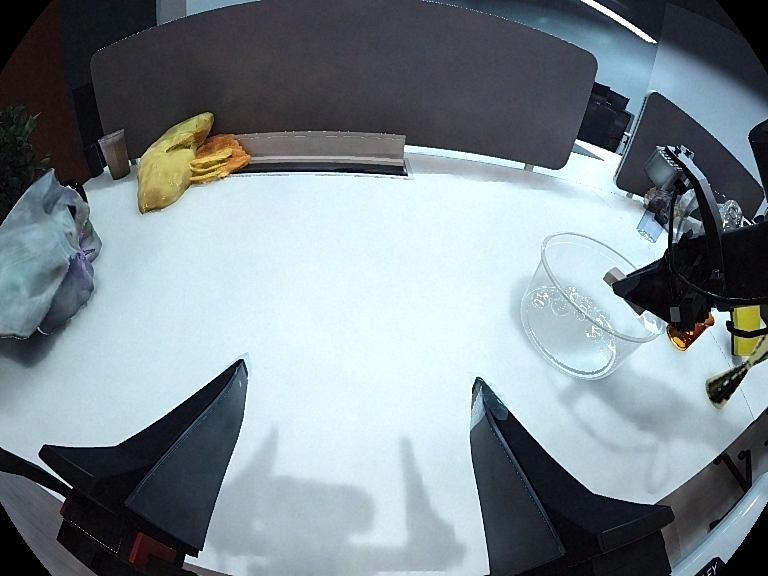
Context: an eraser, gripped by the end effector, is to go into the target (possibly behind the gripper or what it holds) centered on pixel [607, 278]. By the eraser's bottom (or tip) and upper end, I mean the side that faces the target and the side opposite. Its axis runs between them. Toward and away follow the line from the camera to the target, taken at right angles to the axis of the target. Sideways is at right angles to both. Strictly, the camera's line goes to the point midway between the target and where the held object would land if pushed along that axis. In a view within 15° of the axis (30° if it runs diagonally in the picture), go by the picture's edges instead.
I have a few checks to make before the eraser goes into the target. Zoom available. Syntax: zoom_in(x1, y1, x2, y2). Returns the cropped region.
zoom_in(460, 170, 760, 470)
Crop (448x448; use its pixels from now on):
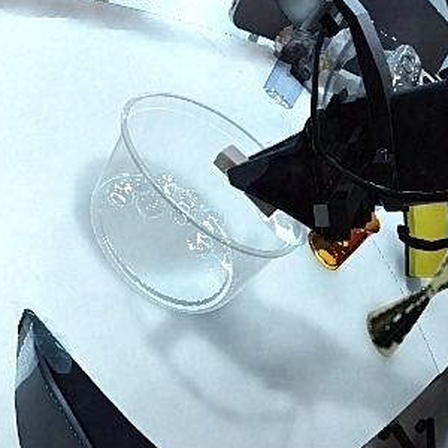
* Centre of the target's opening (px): (220, 161)
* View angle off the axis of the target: 64.1 degrees
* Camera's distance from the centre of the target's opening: 32.1 cm
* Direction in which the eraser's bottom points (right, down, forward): [-0.02, 0.70, 0.72]
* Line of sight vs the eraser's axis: 59.9 degrees
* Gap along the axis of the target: 3 mm
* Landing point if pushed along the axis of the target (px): (243, 188)
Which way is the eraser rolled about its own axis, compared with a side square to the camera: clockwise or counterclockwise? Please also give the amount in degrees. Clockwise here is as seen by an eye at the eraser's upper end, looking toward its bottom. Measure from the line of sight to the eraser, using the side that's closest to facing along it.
Clockwise, 7.6 degrees
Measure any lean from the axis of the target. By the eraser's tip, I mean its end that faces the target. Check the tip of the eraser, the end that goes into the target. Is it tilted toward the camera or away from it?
Away from it
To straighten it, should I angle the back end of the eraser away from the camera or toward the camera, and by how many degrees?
Away from the camera, 3.9 degrees
